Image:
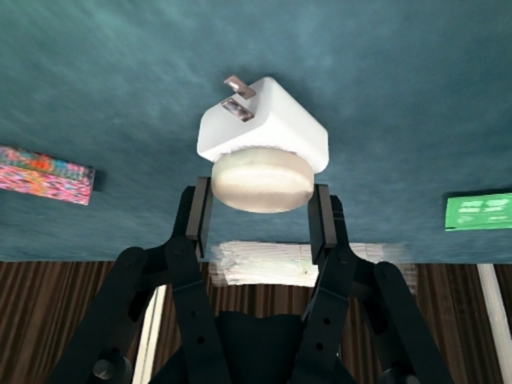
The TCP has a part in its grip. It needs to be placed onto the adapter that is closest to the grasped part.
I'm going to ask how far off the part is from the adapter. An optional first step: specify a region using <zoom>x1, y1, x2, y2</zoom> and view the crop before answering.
<zoom>140, 40, 350, 250</zoom>
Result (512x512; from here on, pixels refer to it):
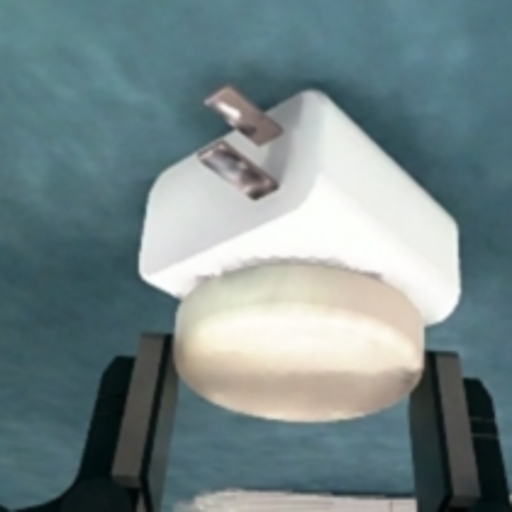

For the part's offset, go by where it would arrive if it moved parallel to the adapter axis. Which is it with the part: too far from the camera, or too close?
Too far from the camera, 9.0 mm.

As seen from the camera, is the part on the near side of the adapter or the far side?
far

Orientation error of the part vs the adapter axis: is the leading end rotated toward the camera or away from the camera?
Away

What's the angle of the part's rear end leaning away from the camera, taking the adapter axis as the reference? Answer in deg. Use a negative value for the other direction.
-2

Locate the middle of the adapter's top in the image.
(299, 303)

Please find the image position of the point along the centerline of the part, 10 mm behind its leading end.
(297, 370)

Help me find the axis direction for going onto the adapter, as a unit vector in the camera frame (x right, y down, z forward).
[0.05, -0.92, 0.39]

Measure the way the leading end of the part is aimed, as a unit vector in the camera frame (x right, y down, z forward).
[0.05, -0.90, 0.42]

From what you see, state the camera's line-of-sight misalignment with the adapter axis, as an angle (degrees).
62 degrees

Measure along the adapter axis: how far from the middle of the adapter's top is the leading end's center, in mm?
2.1 mm

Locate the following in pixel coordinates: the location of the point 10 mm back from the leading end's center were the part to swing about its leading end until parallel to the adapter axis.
(297, 371)

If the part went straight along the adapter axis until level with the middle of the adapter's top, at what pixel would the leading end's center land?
(299, 321)
